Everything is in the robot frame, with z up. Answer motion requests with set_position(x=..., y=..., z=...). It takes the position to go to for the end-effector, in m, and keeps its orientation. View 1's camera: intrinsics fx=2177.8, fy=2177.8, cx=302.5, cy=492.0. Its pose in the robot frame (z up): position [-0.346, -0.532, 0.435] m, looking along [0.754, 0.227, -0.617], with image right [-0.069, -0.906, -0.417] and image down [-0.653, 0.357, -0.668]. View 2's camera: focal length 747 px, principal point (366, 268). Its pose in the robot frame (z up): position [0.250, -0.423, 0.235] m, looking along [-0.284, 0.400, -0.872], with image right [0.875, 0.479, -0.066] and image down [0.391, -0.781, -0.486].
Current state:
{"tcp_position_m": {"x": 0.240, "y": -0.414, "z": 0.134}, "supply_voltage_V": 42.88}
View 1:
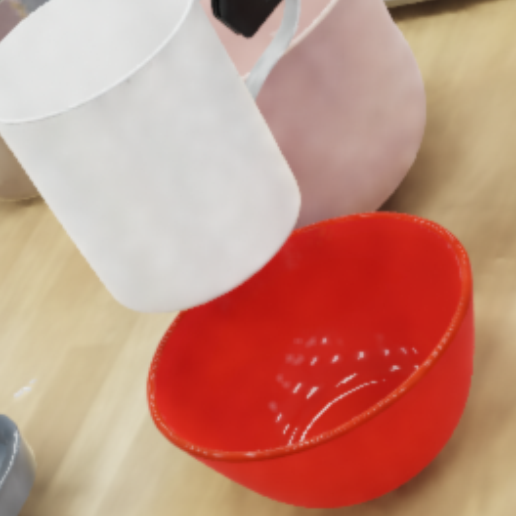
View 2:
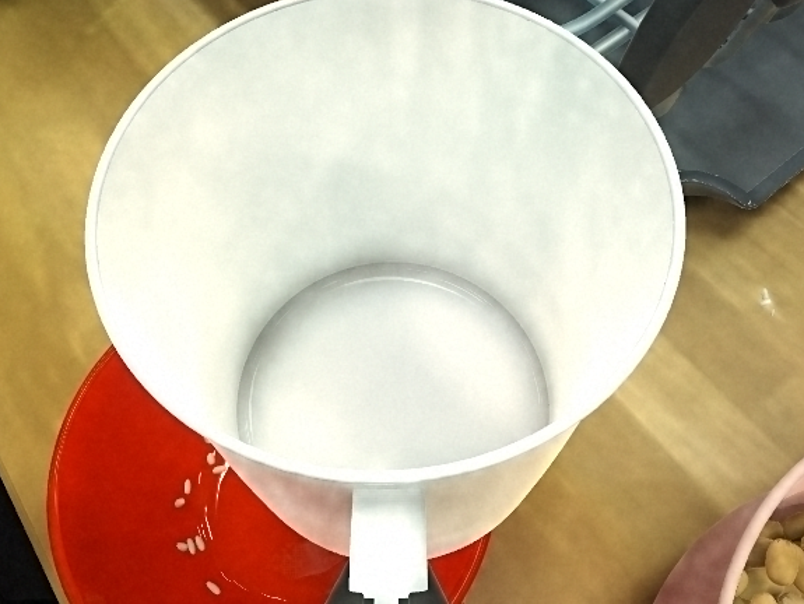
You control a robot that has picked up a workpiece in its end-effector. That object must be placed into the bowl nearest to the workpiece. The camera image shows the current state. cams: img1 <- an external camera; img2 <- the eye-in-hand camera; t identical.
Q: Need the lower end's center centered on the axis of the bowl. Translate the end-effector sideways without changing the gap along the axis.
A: set_position(x=0.216, y=-0.434, z=0.134)
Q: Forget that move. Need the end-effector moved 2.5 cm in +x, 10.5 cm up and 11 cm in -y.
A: set_position(x=0.265, y=-0.524, z=0.239)
